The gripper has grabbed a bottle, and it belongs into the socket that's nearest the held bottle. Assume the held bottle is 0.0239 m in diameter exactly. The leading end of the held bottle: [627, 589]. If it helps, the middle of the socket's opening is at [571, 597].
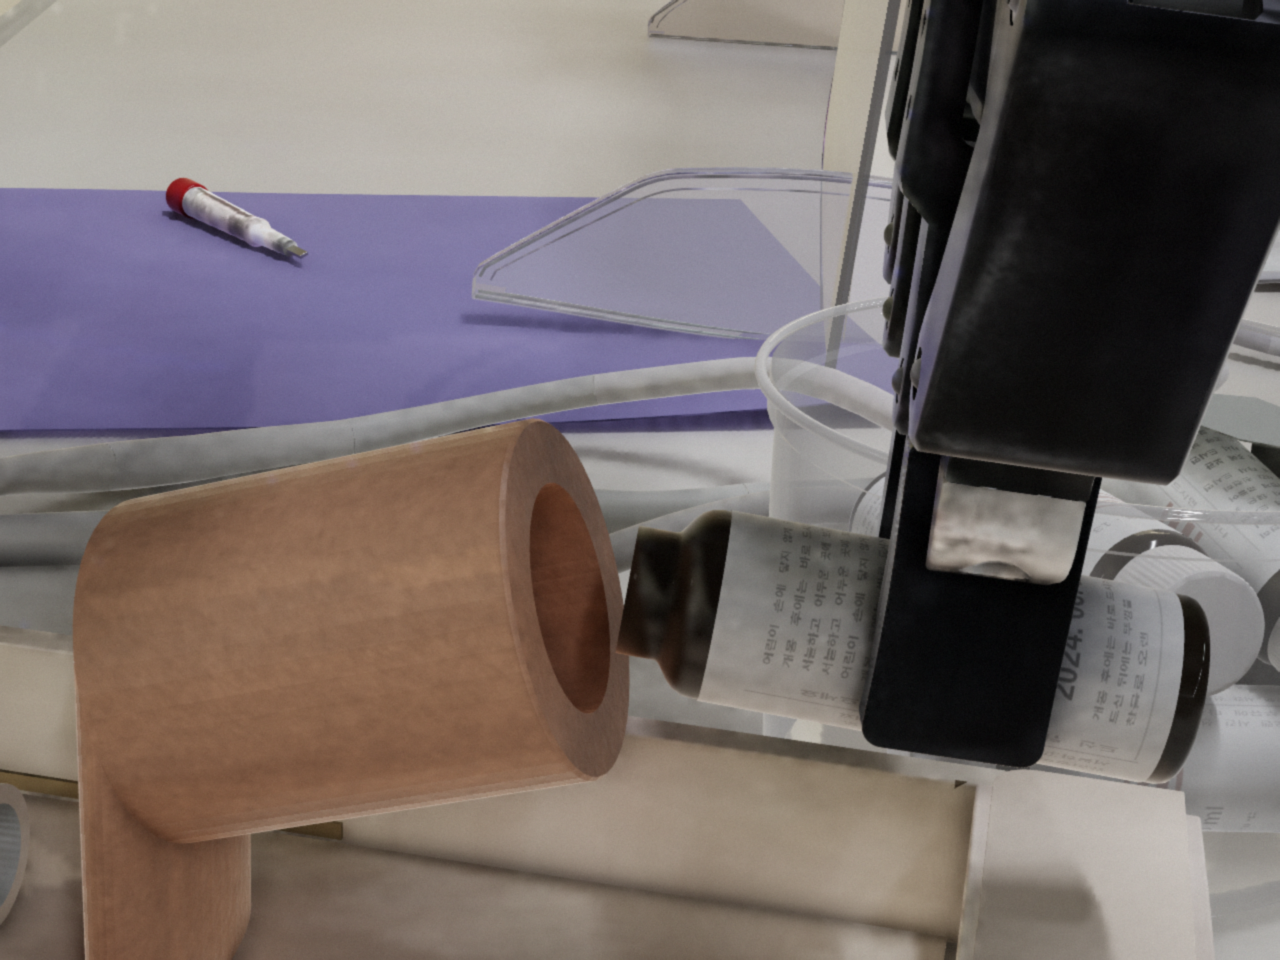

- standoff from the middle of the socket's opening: 7.6 mm
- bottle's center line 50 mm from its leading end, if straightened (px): [1029, 517]
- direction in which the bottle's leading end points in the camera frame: [-0.98, -0.18, 0.01]
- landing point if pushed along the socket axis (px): [569, 599]
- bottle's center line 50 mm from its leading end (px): [1025, 662]
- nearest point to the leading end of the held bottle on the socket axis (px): [629, 587]
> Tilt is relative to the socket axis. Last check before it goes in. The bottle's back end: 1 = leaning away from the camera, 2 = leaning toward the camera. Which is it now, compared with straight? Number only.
1
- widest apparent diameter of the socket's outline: 233 px
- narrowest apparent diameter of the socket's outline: 71 px
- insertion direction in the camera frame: [-0.95, 0.18, 0.26]
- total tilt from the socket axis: 26°
